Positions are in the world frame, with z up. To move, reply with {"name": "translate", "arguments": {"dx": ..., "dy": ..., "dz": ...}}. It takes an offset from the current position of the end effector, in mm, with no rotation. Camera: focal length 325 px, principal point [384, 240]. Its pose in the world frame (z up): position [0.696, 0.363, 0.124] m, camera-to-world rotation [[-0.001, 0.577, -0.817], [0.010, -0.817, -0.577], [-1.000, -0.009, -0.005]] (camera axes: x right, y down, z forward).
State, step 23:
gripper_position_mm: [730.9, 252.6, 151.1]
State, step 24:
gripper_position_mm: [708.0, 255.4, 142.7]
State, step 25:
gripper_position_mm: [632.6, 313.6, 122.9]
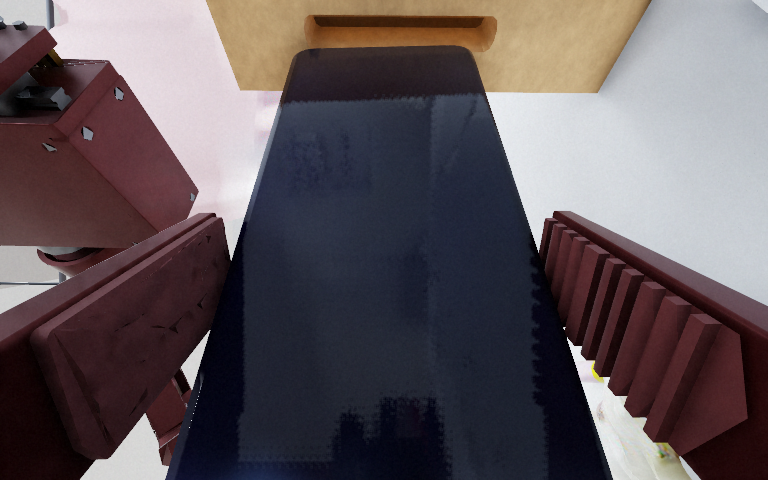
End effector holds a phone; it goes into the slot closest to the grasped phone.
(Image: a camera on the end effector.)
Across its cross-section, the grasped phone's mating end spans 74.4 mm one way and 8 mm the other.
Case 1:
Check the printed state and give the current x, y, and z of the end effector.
[632.6, 313.6, 122.9]
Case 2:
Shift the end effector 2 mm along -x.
{"name": "translate", "arguments": {"dx": -2.0, "dy": 0.0, "dz": 0.0}}
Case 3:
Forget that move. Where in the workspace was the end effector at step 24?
[708.0, 255.4, 142.7]
